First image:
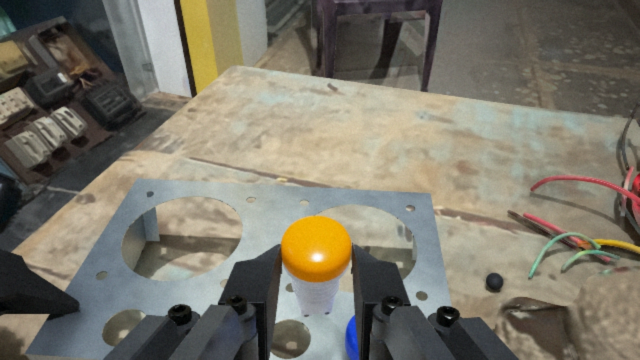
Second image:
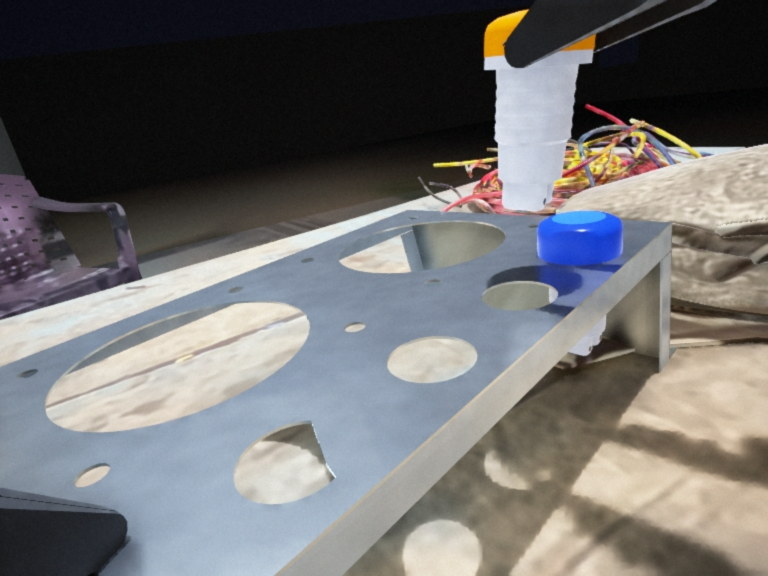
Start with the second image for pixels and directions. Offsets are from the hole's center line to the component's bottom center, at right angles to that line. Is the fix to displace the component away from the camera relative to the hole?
No
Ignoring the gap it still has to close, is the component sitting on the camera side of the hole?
No
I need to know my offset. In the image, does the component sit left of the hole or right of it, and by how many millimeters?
Right of it, 3.7 mm
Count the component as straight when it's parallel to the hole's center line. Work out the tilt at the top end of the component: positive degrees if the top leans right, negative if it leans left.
+6°
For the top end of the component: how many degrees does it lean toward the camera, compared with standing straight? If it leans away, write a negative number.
+2°
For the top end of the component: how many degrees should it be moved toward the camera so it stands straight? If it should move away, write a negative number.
-2°
